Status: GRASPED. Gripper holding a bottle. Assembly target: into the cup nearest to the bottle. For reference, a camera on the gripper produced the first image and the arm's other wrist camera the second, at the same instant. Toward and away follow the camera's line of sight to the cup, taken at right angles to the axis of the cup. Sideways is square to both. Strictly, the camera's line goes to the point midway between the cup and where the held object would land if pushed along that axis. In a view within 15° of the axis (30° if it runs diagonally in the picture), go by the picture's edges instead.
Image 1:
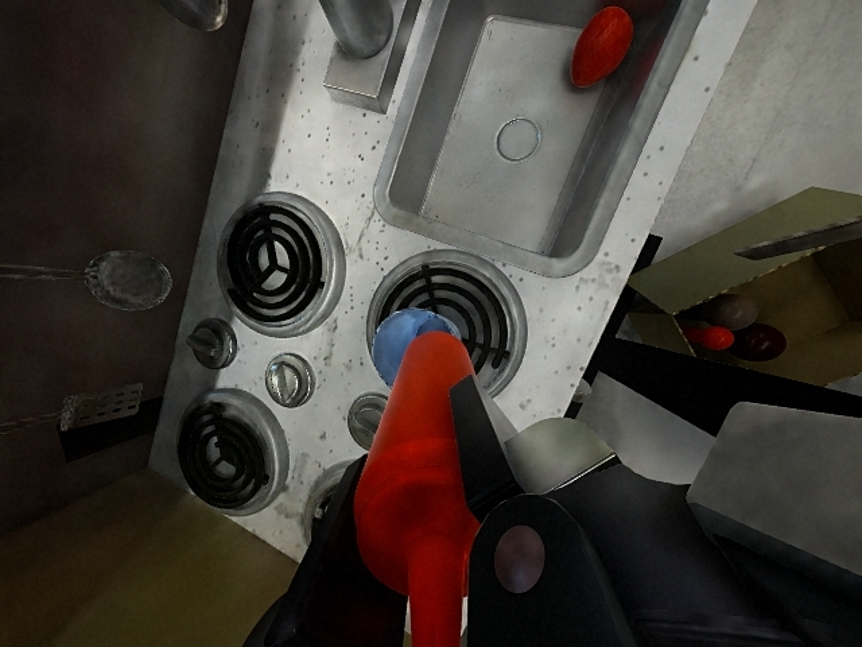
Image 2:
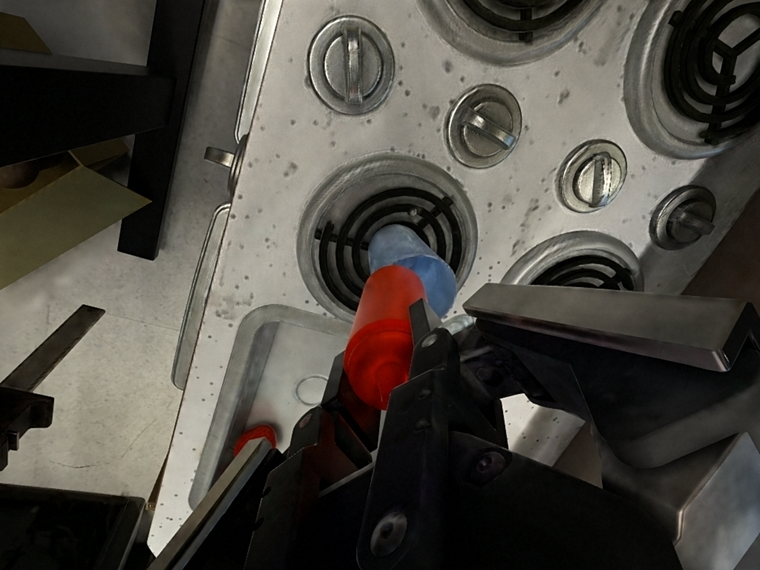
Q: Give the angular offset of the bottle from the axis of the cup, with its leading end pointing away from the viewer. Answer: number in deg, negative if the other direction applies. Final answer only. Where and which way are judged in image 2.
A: 14

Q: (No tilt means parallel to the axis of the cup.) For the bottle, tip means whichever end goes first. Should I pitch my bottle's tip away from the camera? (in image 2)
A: No.

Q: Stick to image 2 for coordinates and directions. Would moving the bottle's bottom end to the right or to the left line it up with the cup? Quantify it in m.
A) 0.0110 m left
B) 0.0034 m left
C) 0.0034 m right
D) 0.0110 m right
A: D

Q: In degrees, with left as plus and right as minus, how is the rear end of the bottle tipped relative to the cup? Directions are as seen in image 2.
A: +6°

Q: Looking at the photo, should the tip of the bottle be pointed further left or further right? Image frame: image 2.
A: It should be pointed further left.

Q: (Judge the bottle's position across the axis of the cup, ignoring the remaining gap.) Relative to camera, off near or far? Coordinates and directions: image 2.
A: Near

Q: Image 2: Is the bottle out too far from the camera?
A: No
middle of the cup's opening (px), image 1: x=413, y=352
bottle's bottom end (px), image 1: x=436, y=361
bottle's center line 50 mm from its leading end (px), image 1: x=436, y=420
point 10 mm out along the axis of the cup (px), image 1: x=407, y=355
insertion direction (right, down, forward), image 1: [0.22, -0.06, 0.97]
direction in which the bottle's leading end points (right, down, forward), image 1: [0.02, -0.23, 0.97]
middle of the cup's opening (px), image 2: x=416, y=294
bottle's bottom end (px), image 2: x=394, y=294
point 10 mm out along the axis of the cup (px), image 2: x=420, y=302
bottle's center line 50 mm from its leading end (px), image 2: x=393, y=330
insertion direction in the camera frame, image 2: [-0.15, -0.43, 0.89]
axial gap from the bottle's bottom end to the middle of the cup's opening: 0.0055 m
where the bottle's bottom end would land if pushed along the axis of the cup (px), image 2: x=392, y=289
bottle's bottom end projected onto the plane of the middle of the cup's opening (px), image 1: x=438, y=359
